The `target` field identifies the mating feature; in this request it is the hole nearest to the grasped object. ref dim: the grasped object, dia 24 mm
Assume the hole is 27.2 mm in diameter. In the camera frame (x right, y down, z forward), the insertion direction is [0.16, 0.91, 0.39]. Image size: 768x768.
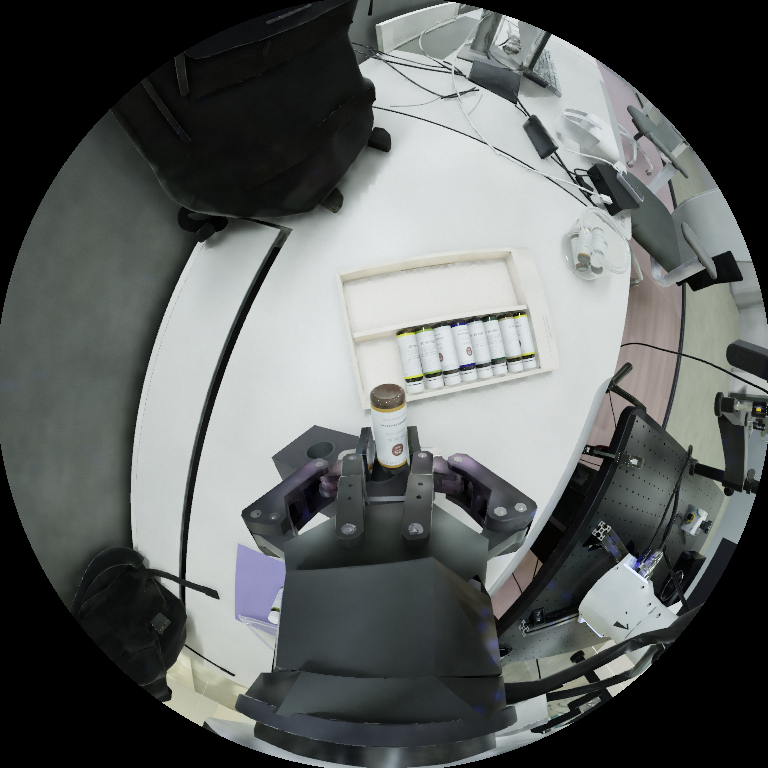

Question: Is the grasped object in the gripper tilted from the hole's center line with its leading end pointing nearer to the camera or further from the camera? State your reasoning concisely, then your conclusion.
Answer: If it were straight, the grasped object would be seen about 50° from end-on
It's seen about 42° from end-on
Its back end leans 50 - 42 = 8° nearer to the camera, so its leading end points further from the camera
So: further
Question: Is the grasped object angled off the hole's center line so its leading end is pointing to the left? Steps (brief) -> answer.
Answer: Leading end at (393, 465)
50 mm back along its center line: (389, 417)
If it were straight, that would be at (383, 413)
The difference has a component of 4.6 px to the right
At about 1.43 px/mm, that's 4.6 / 1.43 = 3.2 mm
Its back end leans asin(3.2 / 50) = 4° that way, so its leading end points to the left
So: yes
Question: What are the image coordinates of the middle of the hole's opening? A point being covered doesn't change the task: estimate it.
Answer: (380, 469)
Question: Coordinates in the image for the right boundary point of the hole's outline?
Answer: (397, 466)
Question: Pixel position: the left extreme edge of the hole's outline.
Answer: (364, 473)
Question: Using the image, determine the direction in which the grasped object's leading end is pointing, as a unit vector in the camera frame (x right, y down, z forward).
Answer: [0.08, 0.85, 0.51]
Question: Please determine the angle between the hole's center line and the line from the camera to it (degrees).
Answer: 49
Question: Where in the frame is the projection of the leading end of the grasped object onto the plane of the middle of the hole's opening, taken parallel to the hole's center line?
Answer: (394, 467)
